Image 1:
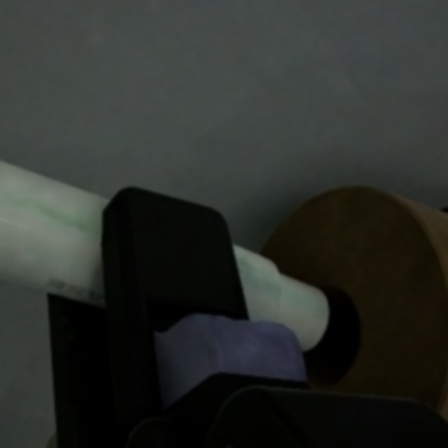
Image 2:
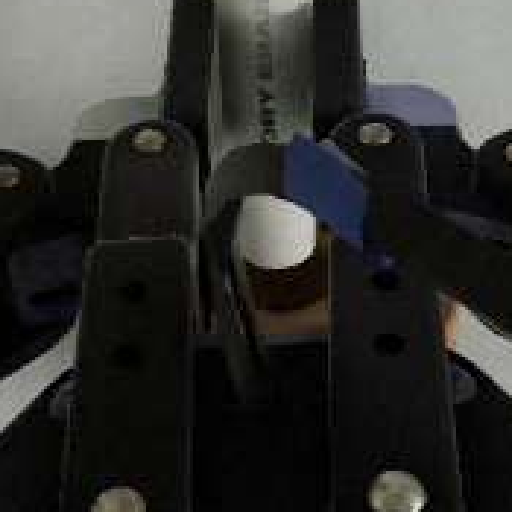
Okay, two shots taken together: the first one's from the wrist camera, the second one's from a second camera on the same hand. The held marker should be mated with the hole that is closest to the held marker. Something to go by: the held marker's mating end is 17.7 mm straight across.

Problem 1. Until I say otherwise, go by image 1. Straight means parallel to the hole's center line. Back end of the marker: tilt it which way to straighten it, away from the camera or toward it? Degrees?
Toward the camera, 4°

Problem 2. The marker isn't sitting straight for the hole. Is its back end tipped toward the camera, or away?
Away

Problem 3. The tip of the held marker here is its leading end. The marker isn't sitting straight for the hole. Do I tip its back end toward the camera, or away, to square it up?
Toward

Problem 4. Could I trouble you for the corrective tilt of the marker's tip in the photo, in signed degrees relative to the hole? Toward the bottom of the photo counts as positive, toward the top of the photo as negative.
-5°

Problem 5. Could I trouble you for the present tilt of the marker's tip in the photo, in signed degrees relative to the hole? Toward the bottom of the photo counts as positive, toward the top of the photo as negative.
+5°

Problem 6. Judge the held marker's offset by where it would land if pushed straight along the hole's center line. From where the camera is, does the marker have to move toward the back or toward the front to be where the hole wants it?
front

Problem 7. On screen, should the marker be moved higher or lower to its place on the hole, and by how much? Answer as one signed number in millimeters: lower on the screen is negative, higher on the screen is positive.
-2 mm

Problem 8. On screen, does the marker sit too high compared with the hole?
Yes
